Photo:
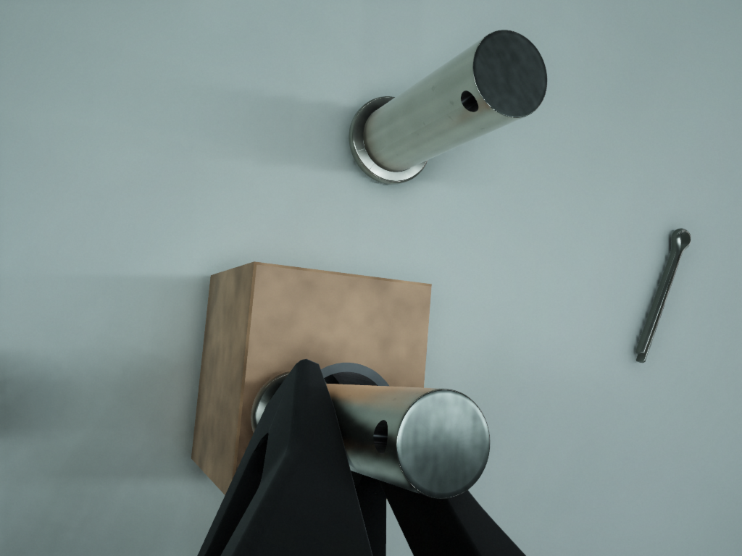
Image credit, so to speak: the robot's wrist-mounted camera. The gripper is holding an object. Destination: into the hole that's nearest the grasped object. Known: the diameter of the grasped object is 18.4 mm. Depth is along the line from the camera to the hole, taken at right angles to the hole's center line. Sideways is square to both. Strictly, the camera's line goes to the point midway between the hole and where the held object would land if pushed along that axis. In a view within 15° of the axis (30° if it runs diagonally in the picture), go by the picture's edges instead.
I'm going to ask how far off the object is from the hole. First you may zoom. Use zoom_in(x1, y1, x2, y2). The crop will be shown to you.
zoom_in(80, 156, 480, 556)
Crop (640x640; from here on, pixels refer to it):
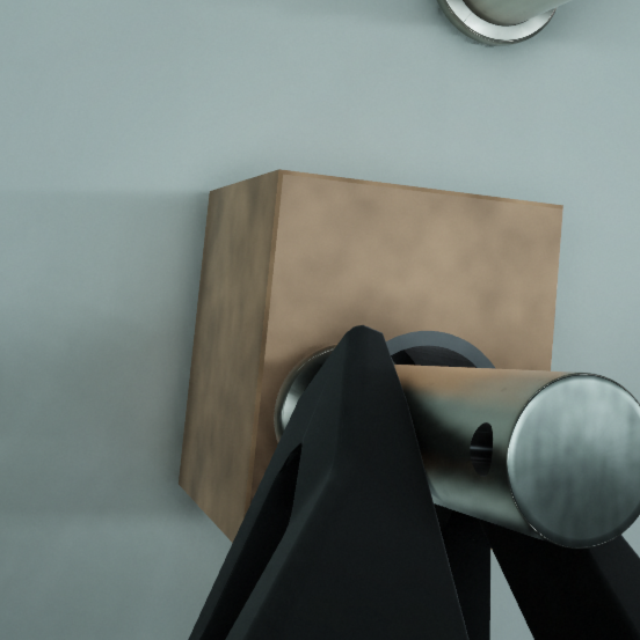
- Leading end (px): (343, 415)
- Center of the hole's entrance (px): (424, 426)
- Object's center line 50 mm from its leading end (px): (512, 446)
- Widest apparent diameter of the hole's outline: 164 px
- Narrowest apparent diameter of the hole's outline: 148 px
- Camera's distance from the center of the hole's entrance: 15.4 cm
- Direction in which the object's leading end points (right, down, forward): [-0.40, 0.12, 0.91]
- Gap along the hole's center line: 0.0015 m
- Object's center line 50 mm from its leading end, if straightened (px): (512, 484)
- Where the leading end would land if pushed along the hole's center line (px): (339, 413)
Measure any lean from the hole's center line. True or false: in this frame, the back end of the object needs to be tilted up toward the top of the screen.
False
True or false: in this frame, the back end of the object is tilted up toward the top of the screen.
True
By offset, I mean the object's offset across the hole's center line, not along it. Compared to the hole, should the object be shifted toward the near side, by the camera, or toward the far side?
Toward the far side, 11.9 mm.
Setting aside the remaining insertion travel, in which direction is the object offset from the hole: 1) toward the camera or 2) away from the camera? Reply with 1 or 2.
1
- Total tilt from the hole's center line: 4°
